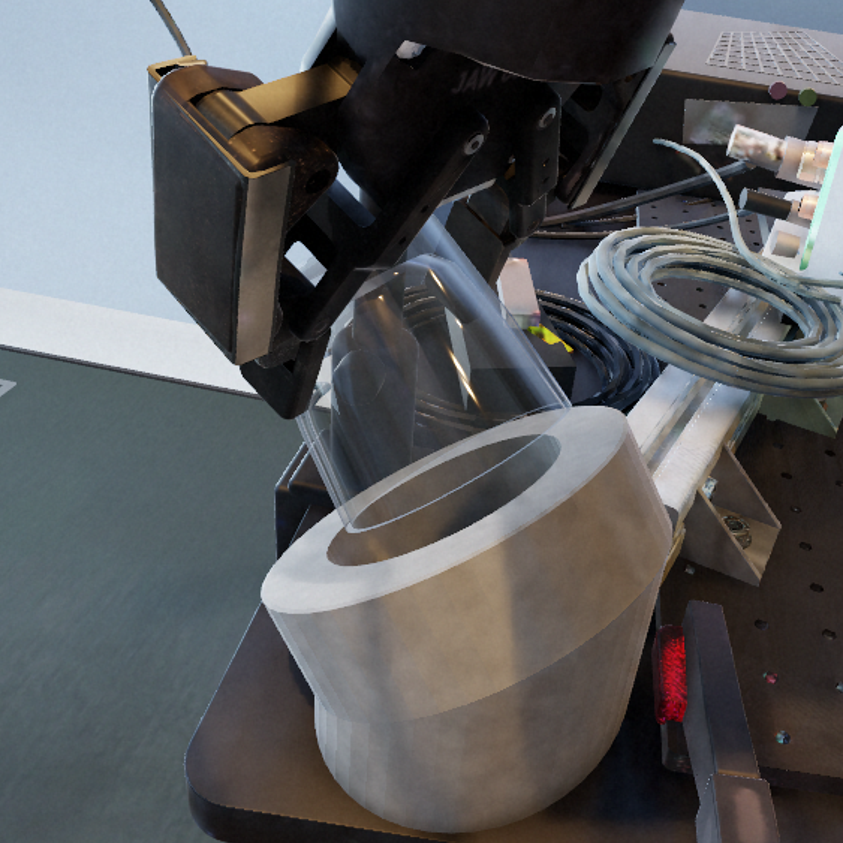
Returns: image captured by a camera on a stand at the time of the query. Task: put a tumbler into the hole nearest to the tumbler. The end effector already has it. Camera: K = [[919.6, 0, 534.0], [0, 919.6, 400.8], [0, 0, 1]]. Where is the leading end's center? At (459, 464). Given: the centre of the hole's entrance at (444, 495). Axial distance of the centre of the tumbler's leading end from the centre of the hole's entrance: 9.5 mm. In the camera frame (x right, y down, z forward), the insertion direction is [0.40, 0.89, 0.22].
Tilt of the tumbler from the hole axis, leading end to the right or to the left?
right
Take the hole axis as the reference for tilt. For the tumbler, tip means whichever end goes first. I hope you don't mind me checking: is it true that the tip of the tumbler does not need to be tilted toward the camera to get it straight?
Yes
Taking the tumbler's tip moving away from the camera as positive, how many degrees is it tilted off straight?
-6°
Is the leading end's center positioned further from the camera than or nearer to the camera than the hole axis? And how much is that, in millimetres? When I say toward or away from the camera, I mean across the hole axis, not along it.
nearer, 11 mm
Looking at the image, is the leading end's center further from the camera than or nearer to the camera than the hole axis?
nearer
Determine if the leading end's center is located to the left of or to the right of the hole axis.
right
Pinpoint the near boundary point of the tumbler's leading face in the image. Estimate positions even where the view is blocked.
(469, 482)
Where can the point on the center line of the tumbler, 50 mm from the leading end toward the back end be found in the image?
(377, 318)
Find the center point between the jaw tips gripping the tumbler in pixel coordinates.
(362, 355)
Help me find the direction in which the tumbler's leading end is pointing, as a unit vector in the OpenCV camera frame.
[0.48, 0.87, 0.12]
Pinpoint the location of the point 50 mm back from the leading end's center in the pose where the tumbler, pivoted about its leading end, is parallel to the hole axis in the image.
(386, 313)
